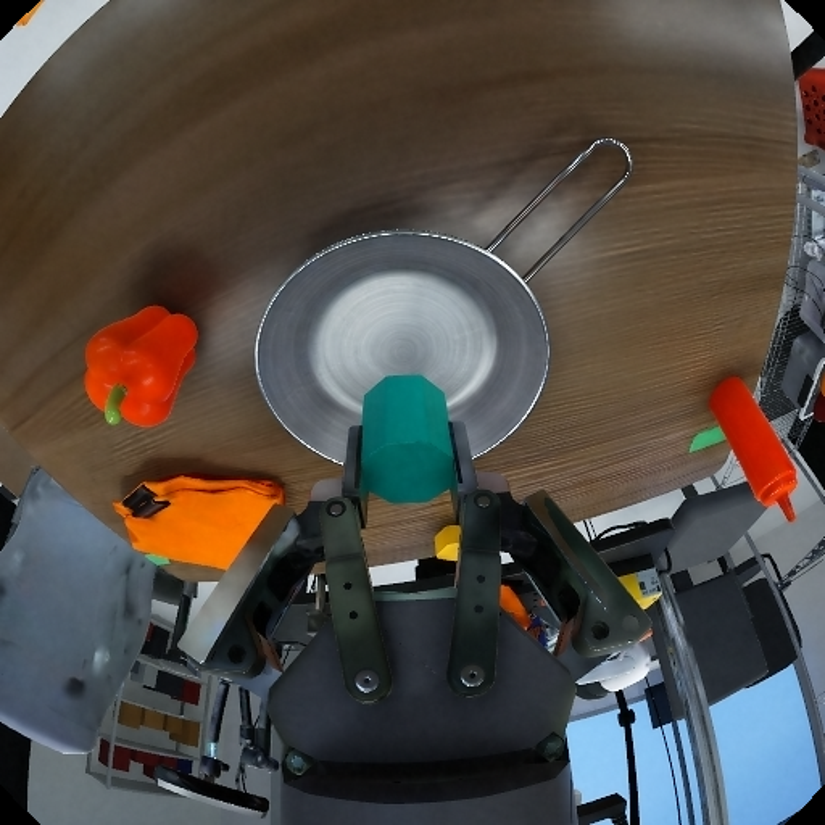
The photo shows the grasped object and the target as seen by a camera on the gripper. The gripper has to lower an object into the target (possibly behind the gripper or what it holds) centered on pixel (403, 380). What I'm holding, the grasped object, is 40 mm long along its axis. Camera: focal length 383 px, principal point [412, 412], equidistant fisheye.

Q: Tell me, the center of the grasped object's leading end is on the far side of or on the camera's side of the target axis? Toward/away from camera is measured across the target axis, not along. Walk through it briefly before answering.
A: Leading end at [404, 407], target at [403, 380]
Gap along the axis ≈ 4.9 mm
Pushed straight in, it lands at [404, 400]
Its miss has a component of 20.7 px away from the camera
Scale that way ≈ 1.69 px/mm
Offset = 20.7 / 1.69 = 12.2 mm
Final answer: far side
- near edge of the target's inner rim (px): [396, 237]
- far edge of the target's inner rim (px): [407, 472]
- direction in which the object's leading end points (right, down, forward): [-0.04, -0.67, 0.75]
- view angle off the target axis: 37°
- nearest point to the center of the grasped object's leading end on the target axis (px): [403, 386]
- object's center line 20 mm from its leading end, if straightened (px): [406, 438]
